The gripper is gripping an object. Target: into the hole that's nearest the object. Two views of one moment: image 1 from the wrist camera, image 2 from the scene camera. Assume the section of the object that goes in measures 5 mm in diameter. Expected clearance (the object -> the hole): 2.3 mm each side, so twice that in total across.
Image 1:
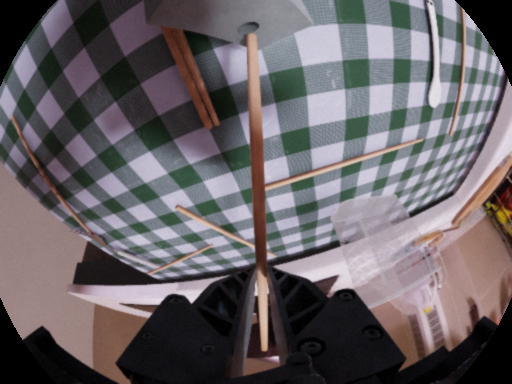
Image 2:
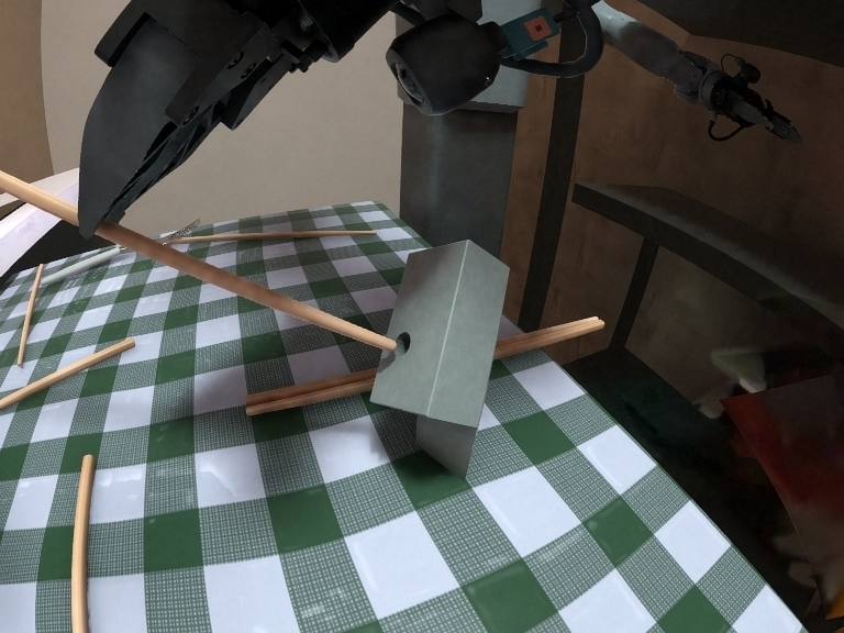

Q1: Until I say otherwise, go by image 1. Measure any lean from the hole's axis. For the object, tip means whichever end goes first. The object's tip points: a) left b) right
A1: b
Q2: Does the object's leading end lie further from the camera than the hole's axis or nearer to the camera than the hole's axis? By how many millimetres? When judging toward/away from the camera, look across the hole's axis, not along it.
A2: further, 2 mm
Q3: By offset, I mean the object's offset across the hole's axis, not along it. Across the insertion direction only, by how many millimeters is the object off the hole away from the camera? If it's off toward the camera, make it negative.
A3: +2 mm
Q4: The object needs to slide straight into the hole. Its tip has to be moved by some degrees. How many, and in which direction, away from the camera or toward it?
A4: 4 degrees, away from the camera.
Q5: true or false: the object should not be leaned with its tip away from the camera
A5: false
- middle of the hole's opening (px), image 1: (248, 28)
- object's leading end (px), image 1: (251, 34)
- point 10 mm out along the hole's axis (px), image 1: (254, 45)
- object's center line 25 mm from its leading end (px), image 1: (253, 86)
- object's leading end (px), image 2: (394, 347)
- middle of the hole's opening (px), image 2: (402, 344)
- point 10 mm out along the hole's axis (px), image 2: (381, 336)
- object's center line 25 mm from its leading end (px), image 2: (332, 323)
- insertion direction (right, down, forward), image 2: [0.73, 0.33, 0.60]
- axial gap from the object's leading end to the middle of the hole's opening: 2 mm
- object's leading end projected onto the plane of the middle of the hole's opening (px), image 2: (399, 349)
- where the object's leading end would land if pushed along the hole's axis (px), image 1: (249, 30)
